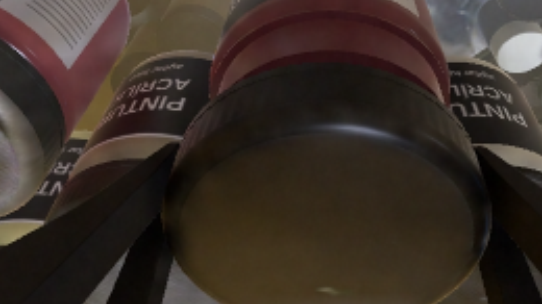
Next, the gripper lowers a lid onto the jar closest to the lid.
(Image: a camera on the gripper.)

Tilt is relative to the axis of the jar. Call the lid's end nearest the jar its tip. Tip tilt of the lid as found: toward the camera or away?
As found, the tip is tilted 4.3° away from the camera.

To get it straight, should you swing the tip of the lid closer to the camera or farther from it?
closer

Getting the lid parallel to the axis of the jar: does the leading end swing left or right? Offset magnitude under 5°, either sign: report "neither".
neither

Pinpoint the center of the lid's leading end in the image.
[325, 186]

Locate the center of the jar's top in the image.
[329, 147]

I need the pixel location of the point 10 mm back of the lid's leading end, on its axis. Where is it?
[325, 223]

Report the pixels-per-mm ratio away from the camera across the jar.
2.8

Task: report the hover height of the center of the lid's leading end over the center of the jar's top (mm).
11.6

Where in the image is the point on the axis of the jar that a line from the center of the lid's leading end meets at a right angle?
[329, 185]

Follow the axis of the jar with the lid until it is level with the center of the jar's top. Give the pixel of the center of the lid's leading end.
[325, 148]

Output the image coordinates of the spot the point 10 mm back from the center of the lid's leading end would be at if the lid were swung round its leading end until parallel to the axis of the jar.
[325, 225]

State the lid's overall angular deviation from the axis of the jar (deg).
4.3
